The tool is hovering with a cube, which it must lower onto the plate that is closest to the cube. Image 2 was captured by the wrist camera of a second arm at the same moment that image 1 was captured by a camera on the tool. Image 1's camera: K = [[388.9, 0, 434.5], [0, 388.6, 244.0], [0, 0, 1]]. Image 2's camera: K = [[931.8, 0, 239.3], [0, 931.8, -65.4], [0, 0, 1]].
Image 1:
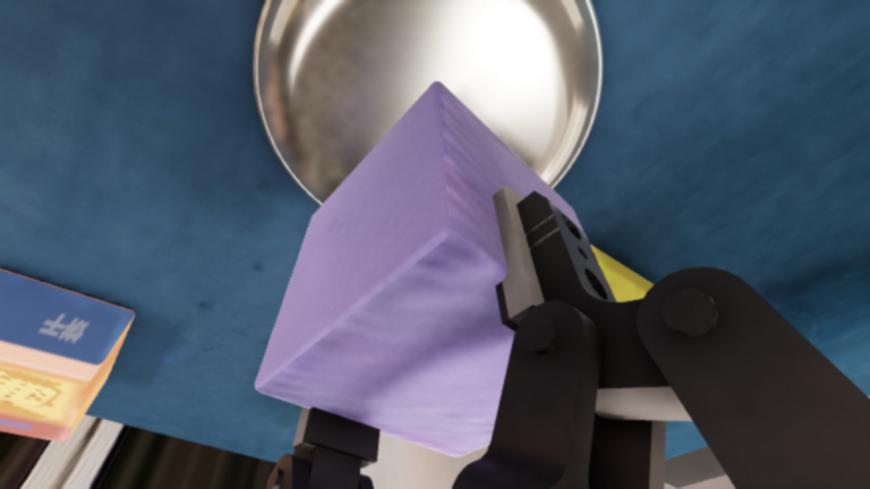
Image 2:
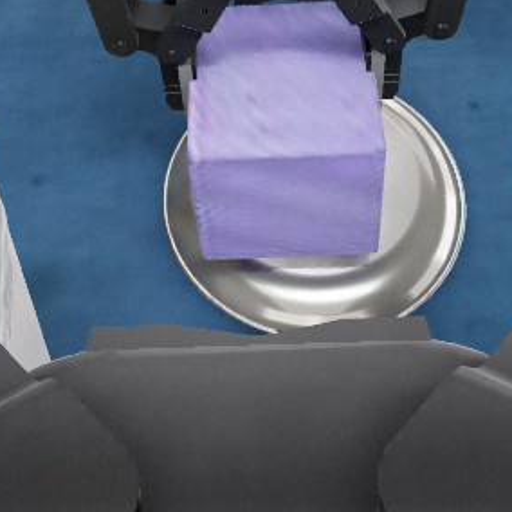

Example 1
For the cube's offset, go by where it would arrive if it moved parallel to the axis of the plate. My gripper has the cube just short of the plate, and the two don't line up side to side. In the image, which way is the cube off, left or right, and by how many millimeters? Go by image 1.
Right, 1.6 mm
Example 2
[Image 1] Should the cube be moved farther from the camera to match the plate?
No
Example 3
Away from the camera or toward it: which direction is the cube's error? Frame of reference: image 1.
Away from the camera.
